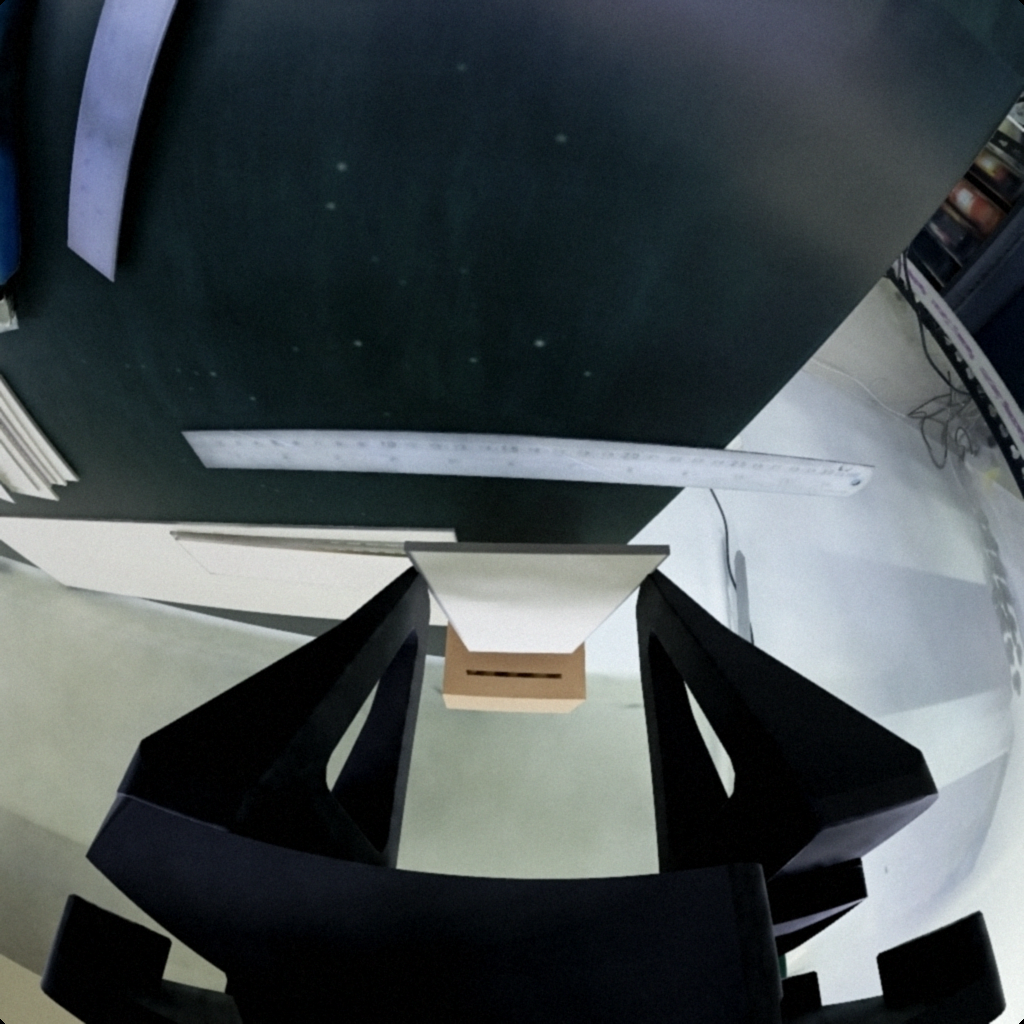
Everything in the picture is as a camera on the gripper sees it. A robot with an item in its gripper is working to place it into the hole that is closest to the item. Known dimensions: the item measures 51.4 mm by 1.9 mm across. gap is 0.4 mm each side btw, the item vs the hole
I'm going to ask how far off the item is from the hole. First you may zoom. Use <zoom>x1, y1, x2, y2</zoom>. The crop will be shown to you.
<zoom>330, 350, 710, 730</zoom>
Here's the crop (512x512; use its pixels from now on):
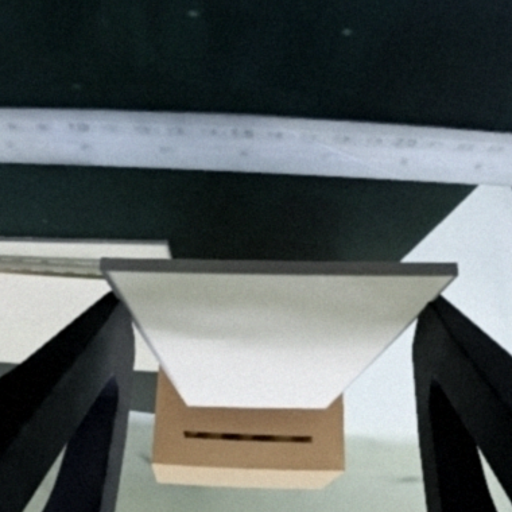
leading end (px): (256, 405)
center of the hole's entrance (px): (248, 437)
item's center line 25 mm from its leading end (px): (258, 396)
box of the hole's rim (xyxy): [183, 431, 312, 442]
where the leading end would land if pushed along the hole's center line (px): (251, 420)
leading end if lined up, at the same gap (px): (253, 423)

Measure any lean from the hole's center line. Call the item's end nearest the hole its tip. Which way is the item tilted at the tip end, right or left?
Right

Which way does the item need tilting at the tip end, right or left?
Left

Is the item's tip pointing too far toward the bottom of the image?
No

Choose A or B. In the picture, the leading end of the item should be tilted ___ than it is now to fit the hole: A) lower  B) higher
A

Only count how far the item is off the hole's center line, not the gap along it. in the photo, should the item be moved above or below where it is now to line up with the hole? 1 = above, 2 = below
2
